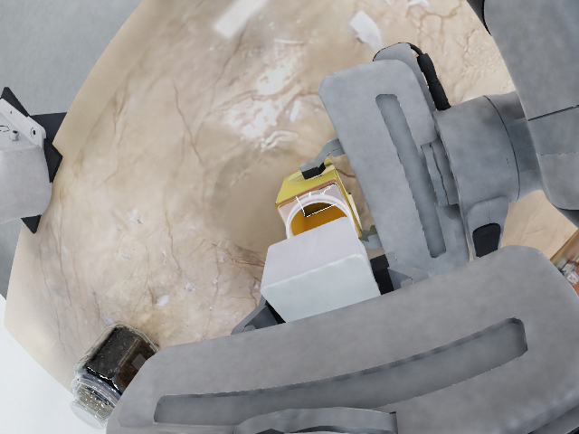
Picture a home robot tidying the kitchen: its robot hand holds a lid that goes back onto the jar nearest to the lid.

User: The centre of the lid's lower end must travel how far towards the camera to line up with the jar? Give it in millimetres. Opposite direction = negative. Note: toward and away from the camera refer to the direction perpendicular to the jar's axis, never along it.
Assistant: 4.6
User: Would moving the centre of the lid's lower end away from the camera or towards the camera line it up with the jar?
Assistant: towards
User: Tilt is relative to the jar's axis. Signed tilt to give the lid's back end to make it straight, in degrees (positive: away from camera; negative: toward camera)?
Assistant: -15°
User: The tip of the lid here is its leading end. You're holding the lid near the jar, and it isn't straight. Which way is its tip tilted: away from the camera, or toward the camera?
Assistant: toward
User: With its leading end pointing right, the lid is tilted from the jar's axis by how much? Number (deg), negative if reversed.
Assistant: -2
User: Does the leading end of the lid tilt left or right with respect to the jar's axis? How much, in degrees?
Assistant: left, 2 degrees
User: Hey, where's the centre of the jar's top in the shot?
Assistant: [320, 233]
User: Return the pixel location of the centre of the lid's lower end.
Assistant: [322, 261]
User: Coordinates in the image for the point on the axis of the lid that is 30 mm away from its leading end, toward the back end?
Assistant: [327, 298]
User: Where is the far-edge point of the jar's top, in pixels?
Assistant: [323, 262]
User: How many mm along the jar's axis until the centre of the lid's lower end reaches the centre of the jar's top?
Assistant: 34.3 mm
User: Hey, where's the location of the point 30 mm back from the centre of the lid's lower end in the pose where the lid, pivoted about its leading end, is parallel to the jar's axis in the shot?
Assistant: [325, 287]
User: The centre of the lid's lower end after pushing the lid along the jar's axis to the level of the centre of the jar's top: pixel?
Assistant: [320, 239]
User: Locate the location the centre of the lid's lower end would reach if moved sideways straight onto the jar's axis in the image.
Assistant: [322, 254]
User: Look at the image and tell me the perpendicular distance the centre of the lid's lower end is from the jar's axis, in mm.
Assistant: 4.6 mm
